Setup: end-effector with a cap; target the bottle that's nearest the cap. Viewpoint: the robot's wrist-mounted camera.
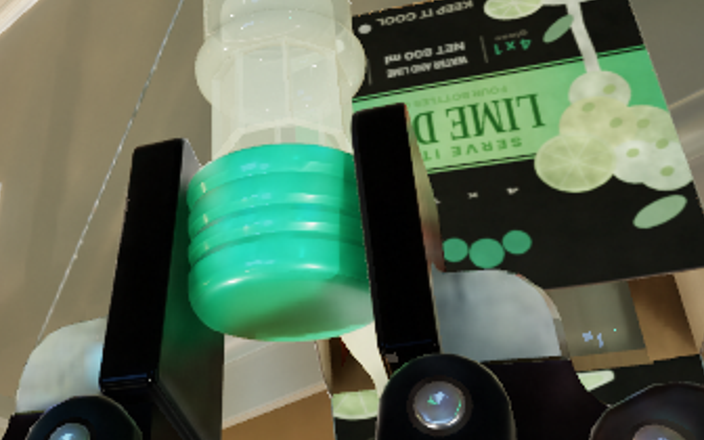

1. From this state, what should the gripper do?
Tilt the cap's rear end 7 deg toward the camera, pivoting on its leading end. Shift the cap 4.4 mm away from the camera. Then push it straight on.
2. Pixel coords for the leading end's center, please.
(282, 185)
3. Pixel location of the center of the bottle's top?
(284, 160)
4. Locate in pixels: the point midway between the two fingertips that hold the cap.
(285, 170)
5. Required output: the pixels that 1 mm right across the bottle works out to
7.2
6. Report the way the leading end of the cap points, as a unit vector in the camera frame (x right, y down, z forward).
[0.00, -0.84, 0.54]
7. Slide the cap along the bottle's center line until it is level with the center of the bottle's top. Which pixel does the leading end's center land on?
(280, 142)
